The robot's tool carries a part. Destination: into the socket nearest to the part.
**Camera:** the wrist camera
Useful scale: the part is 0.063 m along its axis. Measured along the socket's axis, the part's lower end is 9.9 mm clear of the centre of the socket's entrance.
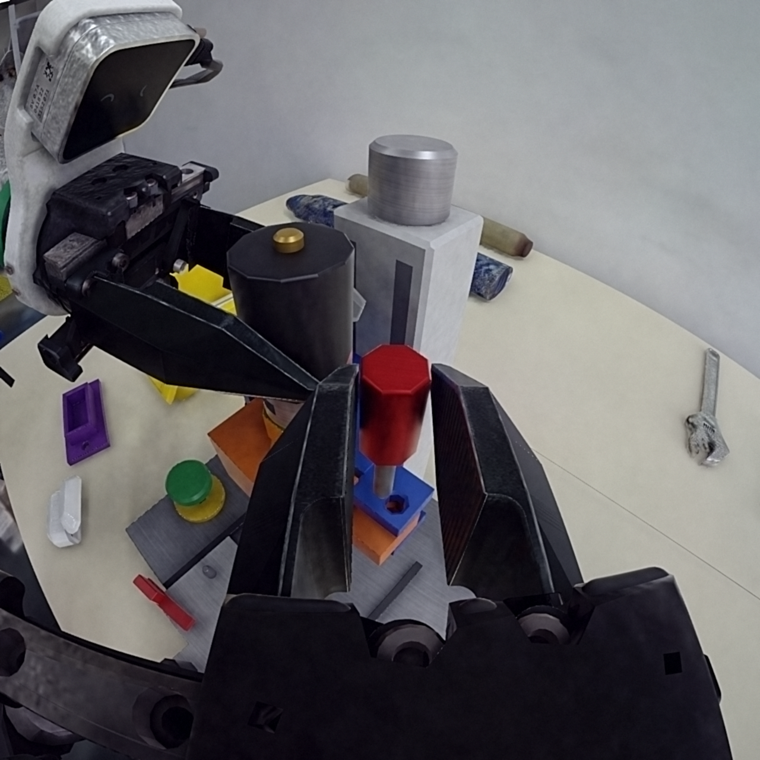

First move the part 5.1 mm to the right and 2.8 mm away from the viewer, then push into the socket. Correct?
Yes. It's already straight, so go ahead.
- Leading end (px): (381, 495)
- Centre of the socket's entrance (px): (395, 502)
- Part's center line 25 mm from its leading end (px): (385, 458)
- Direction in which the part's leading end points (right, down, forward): [-0.04, 0.67, 0.74]
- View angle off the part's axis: 25 deg
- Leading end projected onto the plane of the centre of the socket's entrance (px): (380, 507)
